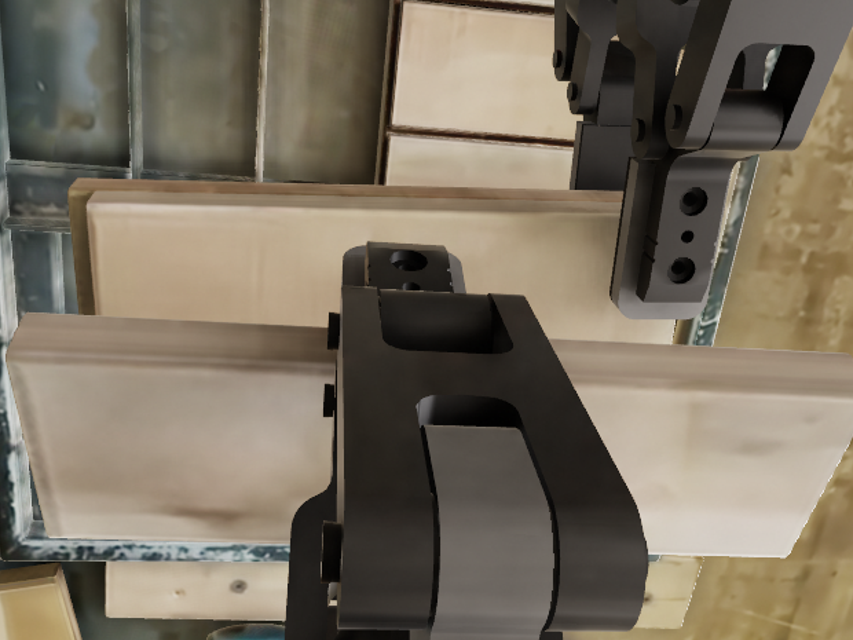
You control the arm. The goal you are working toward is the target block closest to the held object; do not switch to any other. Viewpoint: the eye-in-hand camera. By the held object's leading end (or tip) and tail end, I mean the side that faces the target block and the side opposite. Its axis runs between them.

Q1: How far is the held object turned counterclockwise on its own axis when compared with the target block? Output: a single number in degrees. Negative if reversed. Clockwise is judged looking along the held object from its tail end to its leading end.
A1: -1
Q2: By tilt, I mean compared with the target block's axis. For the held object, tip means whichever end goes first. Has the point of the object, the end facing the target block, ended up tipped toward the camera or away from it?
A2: Toward the camera
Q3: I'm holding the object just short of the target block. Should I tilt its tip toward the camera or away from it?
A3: Away from the camera.
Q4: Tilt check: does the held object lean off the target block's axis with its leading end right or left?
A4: Right
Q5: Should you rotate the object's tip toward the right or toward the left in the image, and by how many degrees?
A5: Toward the left, 8°
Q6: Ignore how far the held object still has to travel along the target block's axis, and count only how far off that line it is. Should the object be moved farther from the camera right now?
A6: No
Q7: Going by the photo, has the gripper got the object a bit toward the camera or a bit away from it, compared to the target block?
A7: A bit away from the camera, 4 mm.
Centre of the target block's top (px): (399, 301)
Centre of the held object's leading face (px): (440, 424)
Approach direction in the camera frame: [-0.13, -0.39, 0.91]
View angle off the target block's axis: 23 degrees
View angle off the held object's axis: 45 degrees
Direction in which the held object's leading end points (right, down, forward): [-0.04, -0.62, 0.78]
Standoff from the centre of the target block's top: 56 mm
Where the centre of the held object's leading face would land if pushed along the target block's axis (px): (407, 313)
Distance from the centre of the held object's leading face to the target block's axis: 4 mm
